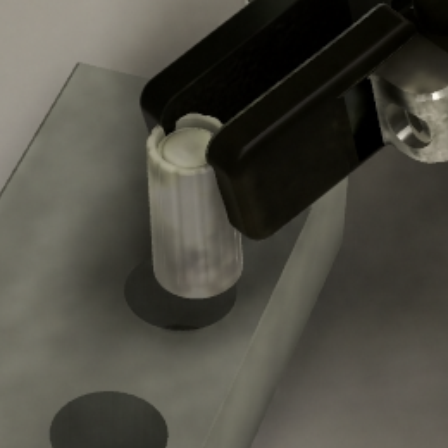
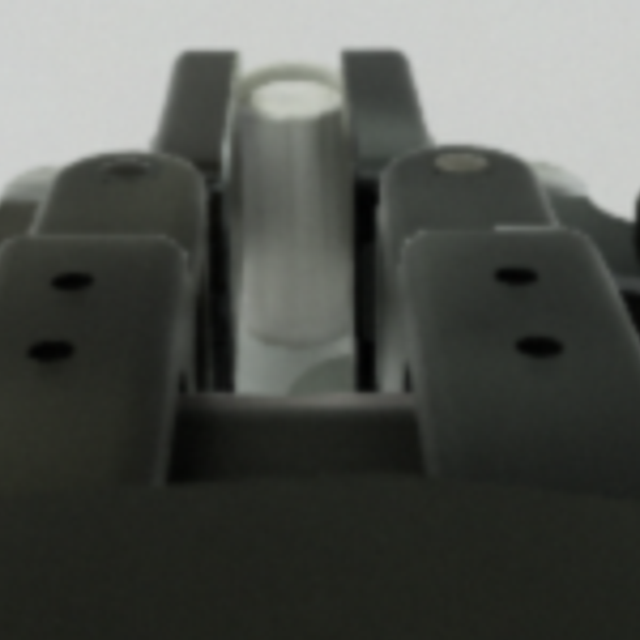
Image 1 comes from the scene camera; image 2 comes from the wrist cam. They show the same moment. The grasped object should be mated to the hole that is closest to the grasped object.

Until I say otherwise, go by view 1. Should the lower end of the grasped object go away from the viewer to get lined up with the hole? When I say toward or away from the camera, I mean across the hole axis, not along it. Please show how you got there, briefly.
View 1: lower end at [198, 266], hole at [180, 291]
View 2: lower end at [299, 312], hole at [365, 407]
Let g be the gap along the axis, d the offset away from view 1's camera, and s the offset to the right in view 1
s ≈ 2.7 mm
In view 1 it looks 4.0 mm out along the axis: 0.72 g + 0.69 d = 4.0
In view 2 it looks 10.4 mm out along the axis: 0.72 g - 0.43 d - 0.55 s = 10.4
Solving: g = 12.3 mm, d = -7.0 mm
Answer: yes
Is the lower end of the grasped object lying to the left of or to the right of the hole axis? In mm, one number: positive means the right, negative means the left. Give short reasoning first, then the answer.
Lower end at [198, 266], hole at [180, 291]
Gap along the axis ≈ 12.3 mm
Pushed straight in, it lands at [195, 321]
Its miss has a component of 16.7 px to the right
Scale that way ≈ 6.13 px/mm
Offset = 16.7 / 6.13 = 2.7 mm
Answer: 2.7
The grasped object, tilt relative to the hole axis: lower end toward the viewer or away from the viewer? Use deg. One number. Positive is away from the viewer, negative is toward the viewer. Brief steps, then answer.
Lower end at [198, 266]
20 mm back along its center line: [192, 178]
If it were straight, that would be at [201, 172]
The difference has a component of 5.9 px toward the viewer
At about 4.28 px/mm, that's 5.9 / 4.28 = 1.4 mm
Its rear end leans asin(1.4 / 20) = 4° that way, so its lower end points away from the viewer
Answer: 4
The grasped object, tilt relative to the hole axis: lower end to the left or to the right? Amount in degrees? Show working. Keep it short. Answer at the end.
Lower end at [198, 266]
20 mm back along its center line: [192, 178]
If it were straight, that would be at [201, 172]
The difference has a component of 9.3 px to the left
At about 6.47 px/mm, that's 9.3 / 6.47 = 1.4 mm
Its rear end leans asin(1.4 / 20) = 4° that way, so its lower end points to the right
Answer: 4 degrees right
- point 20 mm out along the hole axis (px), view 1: [183, 200]
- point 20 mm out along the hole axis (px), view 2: [365, 271]
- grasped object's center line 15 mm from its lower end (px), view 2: [295, 196]
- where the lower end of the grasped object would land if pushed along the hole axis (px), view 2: [302, 393]
